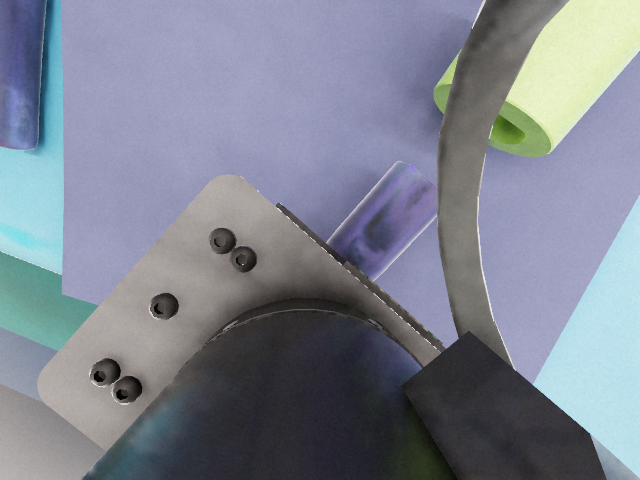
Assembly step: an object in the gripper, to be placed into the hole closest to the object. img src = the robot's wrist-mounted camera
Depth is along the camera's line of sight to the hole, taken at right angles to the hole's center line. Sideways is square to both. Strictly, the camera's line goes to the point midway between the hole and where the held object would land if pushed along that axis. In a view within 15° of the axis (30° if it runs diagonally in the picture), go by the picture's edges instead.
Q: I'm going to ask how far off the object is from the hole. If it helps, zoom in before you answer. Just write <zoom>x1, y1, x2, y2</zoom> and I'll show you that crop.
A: <zoom>290, 0, 580, 290</zoom>
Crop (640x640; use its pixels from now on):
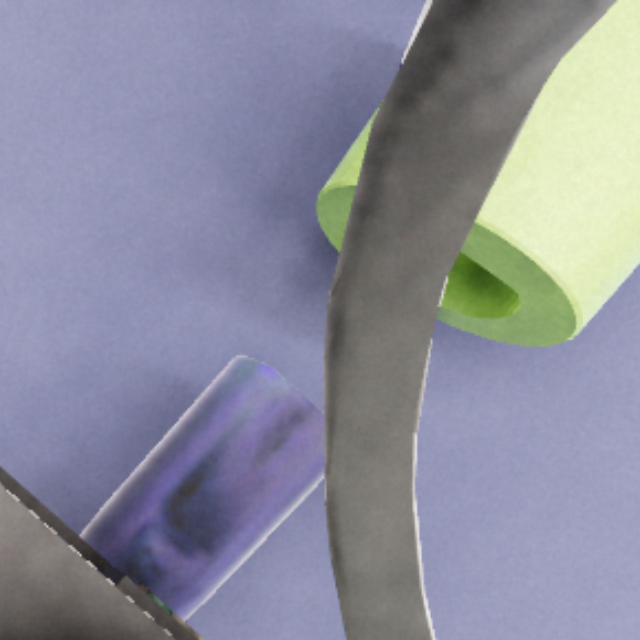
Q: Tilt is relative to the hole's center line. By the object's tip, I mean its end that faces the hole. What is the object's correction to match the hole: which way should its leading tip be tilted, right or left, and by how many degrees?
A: Left, 6 degrees
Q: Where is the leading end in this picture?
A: (291, 402)
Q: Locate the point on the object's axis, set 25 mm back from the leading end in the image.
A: (215, 485)
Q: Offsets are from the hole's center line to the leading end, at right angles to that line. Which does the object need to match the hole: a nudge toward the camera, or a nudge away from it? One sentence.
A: It needs a nudge toward the camera.
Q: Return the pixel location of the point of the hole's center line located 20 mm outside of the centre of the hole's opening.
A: (365, 359)
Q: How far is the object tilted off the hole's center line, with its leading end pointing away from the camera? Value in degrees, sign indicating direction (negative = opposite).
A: 7
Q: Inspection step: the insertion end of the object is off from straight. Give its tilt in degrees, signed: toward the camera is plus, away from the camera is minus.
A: -7°
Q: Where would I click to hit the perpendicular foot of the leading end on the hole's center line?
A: (320, 418)
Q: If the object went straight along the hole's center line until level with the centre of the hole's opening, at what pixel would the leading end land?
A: (397, 260)
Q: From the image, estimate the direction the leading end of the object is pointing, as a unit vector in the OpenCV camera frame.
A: [0.65, -0.74, -0.19]
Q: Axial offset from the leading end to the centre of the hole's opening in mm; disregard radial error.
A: 35 mm
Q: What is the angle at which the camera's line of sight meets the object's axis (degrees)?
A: 79
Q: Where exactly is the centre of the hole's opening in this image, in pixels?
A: (433, 271)
